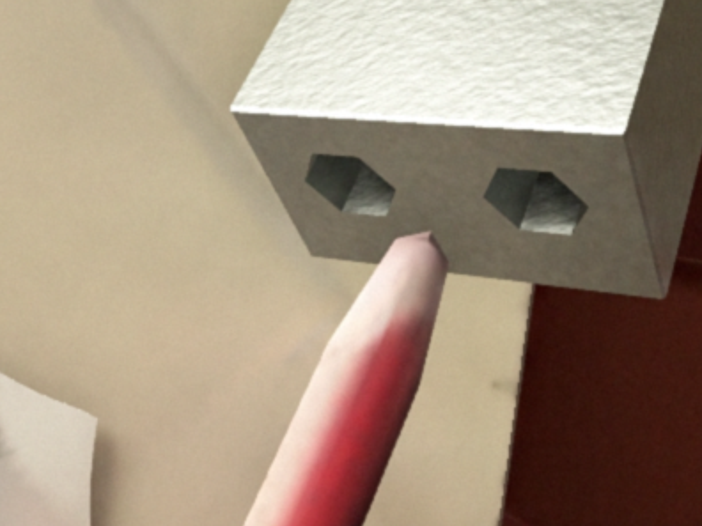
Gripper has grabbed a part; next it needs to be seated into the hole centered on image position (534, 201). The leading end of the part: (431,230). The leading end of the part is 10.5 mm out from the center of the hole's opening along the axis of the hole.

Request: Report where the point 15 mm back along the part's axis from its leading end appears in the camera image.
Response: (369,374)

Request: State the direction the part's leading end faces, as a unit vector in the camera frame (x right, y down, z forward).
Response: [0.38, -0.75, 0.54]

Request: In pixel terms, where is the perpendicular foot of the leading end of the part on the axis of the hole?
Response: (505,288)

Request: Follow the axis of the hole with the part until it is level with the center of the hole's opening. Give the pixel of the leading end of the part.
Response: (465,144)

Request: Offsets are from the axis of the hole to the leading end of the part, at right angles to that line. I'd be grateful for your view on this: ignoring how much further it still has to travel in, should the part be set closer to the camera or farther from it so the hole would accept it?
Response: farther

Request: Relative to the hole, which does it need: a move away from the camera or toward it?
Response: away

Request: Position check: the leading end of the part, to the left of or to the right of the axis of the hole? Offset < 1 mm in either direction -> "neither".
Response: Left

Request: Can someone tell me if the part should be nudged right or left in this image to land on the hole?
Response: It should be nudged right.

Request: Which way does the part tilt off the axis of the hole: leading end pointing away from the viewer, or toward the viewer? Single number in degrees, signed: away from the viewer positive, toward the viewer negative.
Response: -3

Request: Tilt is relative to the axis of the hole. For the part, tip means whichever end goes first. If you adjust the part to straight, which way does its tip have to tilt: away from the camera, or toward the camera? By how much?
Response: Away from the camera, 3 degrees

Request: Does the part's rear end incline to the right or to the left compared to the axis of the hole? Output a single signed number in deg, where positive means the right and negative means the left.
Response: -1
